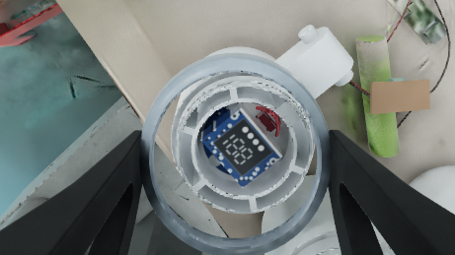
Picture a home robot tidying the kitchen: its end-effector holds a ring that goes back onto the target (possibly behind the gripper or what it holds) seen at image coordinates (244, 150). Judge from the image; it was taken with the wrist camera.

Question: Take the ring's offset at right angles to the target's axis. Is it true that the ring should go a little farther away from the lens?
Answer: Yes

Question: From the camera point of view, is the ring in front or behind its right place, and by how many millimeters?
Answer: In front, 11 mm

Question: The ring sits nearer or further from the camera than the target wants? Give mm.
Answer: Nearer, 11 mm.

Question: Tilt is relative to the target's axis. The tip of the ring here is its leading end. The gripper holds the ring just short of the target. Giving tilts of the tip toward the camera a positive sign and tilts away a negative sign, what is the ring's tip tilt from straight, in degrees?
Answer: -12°

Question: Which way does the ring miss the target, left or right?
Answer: left

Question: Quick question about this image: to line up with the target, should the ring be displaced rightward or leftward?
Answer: It should be displaced rightward.

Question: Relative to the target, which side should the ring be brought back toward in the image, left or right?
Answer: Right
